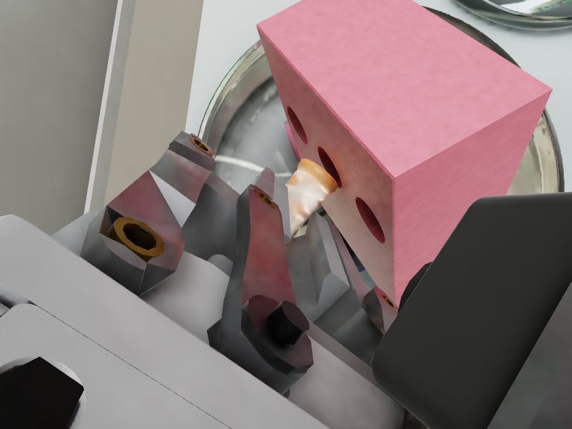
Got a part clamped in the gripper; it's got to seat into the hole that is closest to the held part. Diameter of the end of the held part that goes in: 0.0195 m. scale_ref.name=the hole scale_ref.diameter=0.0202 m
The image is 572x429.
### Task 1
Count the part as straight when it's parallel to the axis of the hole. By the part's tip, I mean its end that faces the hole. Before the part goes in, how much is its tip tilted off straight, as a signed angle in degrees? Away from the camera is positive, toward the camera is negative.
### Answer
+4°
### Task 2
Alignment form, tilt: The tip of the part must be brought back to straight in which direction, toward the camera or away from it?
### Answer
The tip must be brought back 4° toward the camera.
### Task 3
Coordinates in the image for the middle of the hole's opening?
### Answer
(329, 167)
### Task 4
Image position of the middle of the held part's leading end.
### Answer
(320, 172)
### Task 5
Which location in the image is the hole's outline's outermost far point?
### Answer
(325, 169)
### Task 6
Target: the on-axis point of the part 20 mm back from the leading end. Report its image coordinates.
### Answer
(290, 208)
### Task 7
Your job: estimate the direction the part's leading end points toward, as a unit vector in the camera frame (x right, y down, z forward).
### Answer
[0.63, -0.77, 0.08]
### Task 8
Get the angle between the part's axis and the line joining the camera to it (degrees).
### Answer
77 degrees
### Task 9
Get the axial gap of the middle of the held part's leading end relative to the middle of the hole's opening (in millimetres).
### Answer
4.6 mm
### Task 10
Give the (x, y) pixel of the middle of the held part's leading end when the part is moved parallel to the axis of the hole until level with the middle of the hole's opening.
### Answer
(329, 167)
